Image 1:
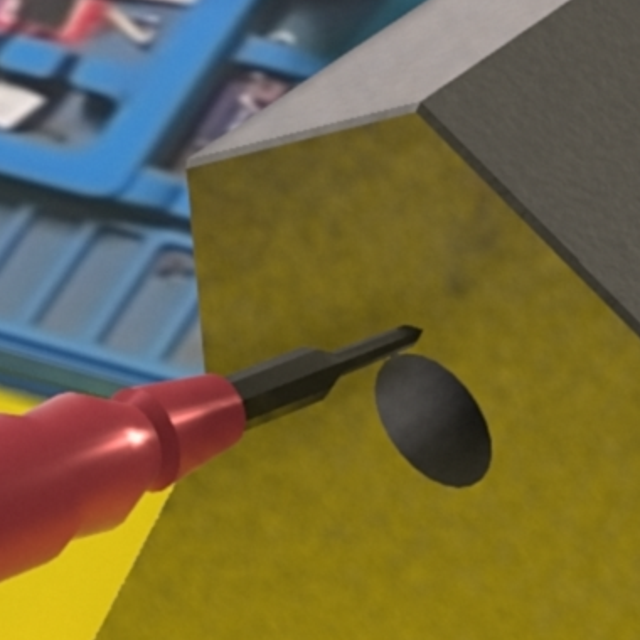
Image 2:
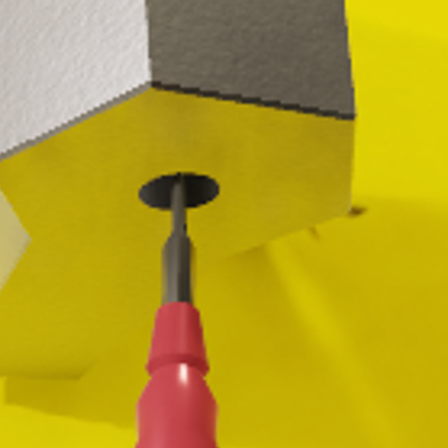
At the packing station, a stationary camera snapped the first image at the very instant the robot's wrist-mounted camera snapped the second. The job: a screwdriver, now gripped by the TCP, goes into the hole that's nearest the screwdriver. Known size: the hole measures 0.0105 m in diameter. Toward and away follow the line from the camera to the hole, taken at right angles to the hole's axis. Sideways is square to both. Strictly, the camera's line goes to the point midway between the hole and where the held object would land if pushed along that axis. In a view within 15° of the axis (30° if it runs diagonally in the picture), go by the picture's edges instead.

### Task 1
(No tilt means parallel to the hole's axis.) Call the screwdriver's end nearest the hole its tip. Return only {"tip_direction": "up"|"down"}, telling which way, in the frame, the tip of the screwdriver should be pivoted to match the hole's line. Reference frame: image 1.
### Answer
{"tip_direction": "up"}
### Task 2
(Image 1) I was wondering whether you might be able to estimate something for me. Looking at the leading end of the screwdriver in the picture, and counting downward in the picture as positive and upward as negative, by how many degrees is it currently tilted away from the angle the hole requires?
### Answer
+10°
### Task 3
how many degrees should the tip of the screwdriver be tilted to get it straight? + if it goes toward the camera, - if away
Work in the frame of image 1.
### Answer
+7°
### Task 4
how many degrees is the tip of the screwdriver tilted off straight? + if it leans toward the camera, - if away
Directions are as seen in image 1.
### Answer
-7°
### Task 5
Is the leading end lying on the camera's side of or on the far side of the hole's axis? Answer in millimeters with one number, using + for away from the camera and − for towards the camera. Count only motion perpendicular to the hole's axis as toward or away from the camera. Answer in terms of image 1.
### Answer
-7.2
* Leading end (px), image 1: (423, 329)
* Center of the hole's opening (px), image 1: (432, 420)
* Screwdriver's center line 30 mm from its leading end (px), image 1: (108, 453)
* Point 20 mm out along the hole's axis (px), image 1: (241, 562)
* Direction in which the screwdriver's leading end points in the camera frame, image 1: [0.68, -0.31, 0.67]
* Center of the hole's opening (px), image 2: (179, 192)
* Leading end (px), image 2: (179, 170)
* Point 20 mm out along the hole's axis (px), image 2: (189, 341)
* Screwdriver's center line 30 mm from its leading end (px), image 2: (177, 393)
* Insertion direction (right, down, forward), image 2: [-0.06, -0.97, 0.22]
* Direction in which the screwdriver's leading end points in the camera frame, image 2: [0.02, -0.91, 0.41]
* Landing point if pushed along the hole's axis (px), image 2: (178, 158)
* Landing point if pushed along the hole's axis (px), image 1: (438, 319)
